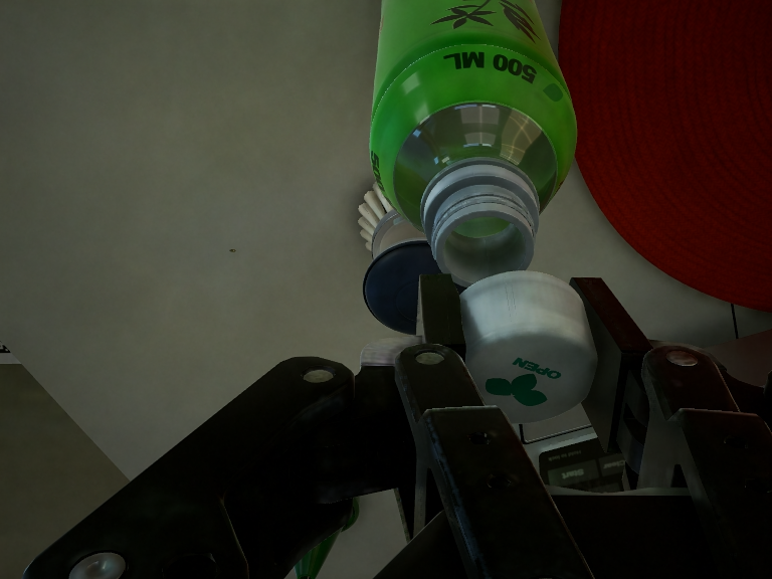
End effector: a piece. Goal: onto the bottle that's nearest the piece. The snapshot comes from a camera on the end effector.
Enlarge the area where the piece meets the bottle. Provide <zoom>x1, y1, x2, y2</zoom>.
<zoom>290, 0, 690, 400</zoom>
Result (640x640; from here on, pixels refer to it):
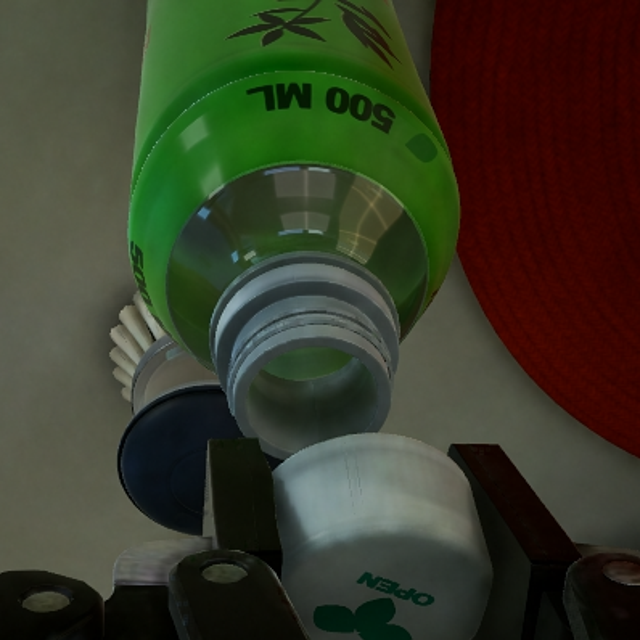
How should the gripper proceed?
Swing the piece's tail end 4.8° towards the camera, pivoting on its leading end. Move the piece 4.6 mm left and 6.6 mm away from the camera. Then slide it straight on.
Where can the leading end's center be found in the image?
(359, 511)
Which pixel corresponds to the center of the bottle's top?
(312, 402)
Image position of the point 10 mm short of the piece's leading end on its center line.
(369, 567)
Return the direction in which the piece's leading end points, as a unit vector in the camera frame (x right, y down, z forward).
[-0.01, -0.68, 0.73]
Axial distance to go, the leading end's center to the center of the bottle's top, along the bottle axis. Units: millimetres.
35.2 mm
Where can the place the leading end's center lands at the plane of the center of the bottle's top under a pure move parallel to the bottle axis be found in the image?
(336, 365)
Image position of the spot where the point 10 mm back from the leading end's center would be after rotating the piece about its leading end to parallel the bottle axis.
(366, 562)
